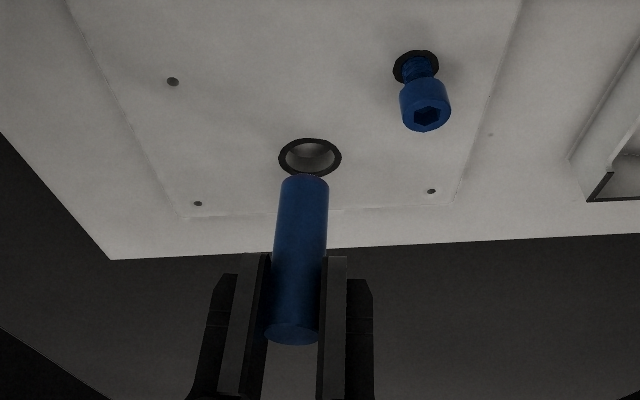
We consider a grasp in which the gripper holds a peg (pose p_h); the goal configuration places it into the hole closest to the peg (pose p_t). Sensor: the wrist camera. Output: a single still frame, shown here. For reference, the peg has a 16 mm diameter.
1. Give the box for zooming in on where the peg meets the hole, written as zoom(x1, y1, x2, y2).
zoom(170, 70, 500, 400)
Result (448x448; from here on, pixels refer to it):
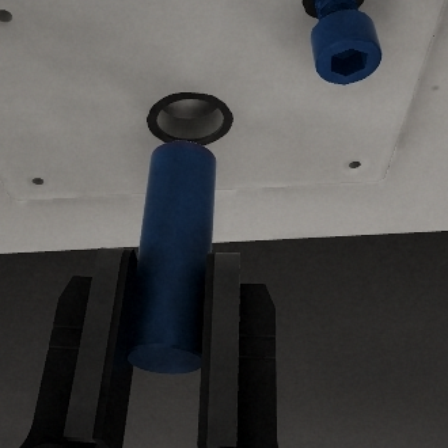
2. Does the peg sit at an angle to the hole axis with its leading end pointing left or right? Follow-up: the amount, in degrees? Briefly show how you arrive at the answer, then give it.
Leading end at (183, 160)
30 mm back along its center line: (173, 271)
If it were straight, that would be at (186, 272)
The difference has a component of 13.1 px left
At about 4.65 px/mm, that's 13.1 / 4.65 = 2.8 mm
Its rear end leans asin(2.8 / 30) = 5° that way, so its leading end points right
Answer: Right, 5 degrees
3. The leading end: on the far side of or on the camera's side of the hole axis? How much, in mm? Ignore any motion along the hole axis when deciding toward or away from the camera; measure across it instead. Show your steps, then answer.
Leading end at (183, 160), hole at (190, 121)
Gap along the axis ≈ 13.4 mm
Pushed straight in, it lands at (182, 117)
Its miss has a component of 4.4 px towards the camera
Scale that way ≈ 2.51 px/mm
Offset = 4.4 / 2.51 = 1.8 mm
Answer: Camera's side, 1.8 mm
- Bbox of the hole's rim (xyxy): [157, 99, 223, 141]
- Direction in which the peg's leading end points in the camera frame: [0.06, -0.81, 0.58]
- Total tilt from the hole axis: 5 degrees
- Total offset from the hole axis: 2.6 mm
